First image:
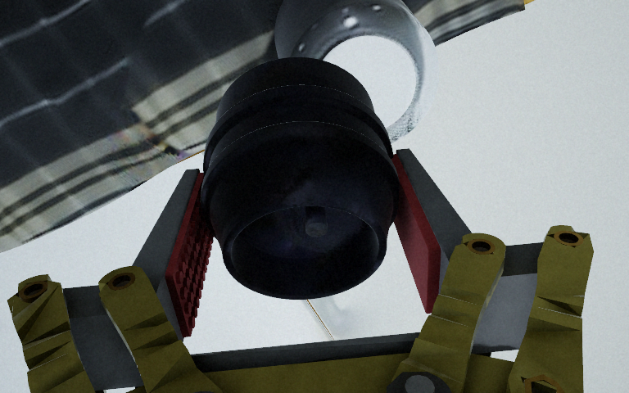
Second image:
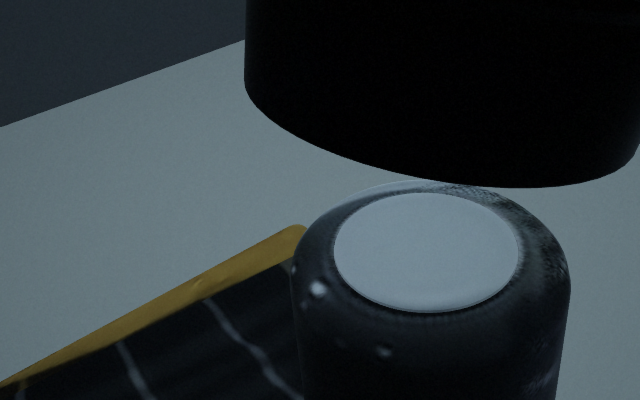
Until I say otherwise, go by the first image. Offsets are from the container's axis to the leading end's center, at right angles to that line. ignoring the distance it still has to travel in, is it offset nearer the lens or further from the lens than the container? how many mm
nearer the lens, 16 mm
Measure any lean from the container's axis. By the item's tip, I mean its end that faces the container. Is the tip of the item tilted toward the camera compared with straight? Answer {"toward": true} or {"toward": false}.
{"toward": true}
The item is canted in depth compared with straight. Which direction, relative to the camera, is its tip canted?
Toward the camera
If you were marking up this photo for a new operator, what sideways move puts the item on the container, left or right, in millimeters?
Right, 32 mm
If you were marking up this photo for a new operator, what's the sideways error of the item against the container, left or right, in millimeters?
Left, 32 mm
